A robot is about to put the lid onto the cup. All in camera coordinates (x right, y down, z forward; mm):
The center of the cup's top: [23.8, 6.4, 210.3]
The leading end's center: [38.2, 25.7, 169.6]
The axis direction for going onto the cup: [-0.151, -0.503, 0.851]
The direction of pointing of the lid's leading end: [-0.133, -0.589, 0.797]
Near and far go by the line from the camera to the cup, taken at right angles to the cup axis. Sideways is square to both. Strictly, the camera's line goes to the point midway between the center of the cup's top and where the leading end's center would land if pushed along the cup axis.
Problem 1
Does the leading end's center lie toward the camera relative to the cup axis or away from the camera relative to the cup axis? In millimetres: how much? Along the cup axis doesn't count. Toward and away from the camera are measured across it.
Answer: 0 mm
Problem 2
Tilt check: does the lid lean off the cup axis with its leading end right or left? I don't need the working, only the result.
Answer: Right
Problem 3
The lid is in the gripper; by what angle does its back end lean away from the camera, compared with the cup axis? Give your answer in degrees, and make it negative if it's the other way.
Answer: +5
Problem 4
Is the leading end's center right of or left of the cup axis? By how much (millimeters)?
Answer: 9 mm right
